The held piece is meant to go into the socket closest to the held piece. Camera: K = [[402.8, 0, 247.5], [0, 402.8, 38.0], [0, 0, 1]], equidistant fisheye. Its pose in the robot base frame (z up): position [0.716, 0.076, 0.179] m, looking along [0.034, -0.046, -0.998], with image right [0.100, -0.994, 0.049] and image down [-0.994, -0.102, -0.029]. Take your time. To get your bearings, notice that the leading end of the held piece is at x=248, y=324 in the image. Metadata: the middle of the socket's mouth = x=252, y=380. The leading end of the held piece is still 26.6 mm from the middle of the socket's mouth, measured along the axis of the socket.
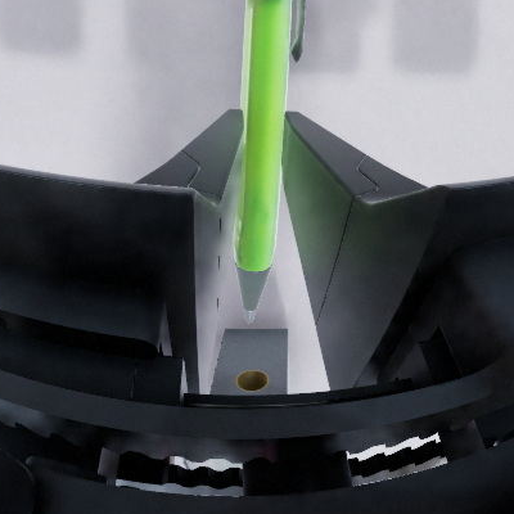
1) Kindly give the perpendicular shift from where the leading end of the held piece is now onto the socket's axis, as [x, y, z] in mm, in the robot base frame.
[-0.1, 0.6, 2.4]

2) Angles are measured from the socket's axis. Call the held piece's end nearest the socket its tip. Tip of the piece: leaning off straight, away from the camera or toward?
Away

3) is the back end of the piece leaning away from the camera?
no

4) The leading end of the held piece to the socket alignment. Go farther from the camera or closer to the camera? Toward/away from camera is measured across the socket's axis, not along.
closer

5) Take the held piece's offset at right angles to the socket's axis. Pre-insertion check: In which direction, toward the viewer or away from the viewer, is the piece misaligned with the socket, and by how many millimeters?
Away from the viewer, 2.4 mm

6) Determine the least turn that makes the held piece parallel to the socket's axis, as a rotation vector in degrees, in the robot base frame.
[0, 2, 6]

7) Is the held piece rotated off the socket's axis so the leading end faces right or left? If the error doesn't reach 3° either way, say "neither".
left

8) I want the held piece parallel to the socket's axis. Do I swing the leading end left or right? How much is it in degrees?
6° right

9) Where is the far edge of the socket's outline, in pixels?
x=251, y=370

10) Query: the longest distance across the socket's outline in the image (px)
31

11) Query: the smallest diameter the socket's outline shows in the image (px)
20

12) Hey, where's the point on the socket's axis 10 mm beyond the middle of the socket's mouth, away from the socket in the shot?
x=250, y=362

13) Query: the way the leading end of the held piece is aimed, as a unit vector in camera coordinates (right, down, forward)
[-0.05, 1.00, 0.01]

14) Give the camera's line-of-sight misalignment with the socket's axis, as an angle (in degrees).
43

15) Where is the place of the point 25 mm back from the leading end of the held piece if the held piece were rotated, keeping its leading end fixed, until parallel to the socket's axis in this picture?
x=243, y=263

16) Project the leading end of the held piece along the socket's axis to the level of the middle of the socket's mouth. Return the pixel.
x=253, y=376

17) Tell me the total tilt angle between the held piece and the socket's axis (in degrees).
7
